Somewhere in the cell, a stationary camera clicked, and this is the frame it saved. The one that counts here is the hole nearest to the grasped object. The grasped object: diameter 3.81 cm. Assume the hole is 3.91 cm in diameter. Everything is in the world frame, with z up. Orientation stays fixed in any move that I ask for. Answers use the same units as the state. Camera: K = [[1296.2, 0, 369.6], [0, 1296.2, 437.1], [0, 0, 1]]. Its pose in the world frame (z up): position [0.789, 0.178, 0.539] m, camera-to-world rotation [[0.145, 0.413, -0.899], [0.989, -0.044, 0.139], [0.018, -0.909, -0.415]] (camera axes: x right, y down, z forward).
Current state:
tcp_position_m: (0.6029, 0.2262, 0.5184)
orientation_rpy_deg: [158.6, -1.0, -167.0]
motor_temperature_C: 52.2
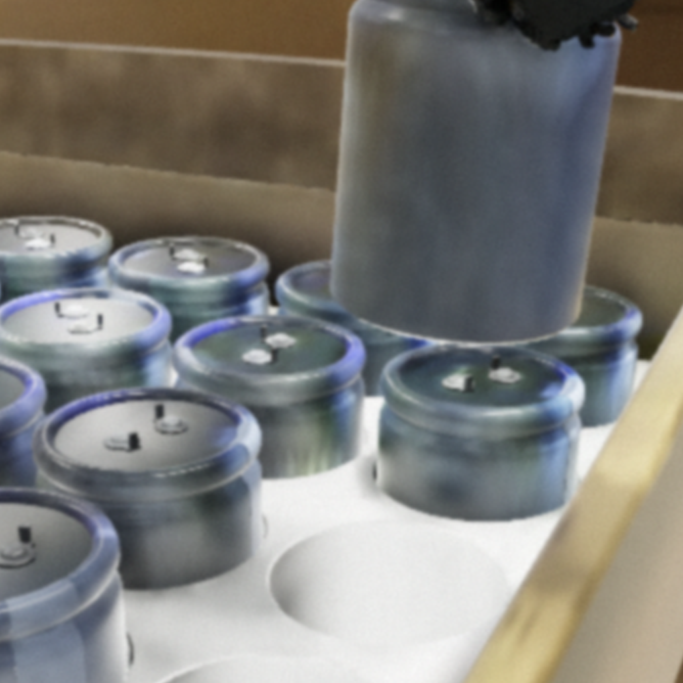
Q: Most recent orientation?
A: [158.6, -1.0, -167.0]

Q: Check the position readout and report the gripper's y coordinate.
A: 0.2262
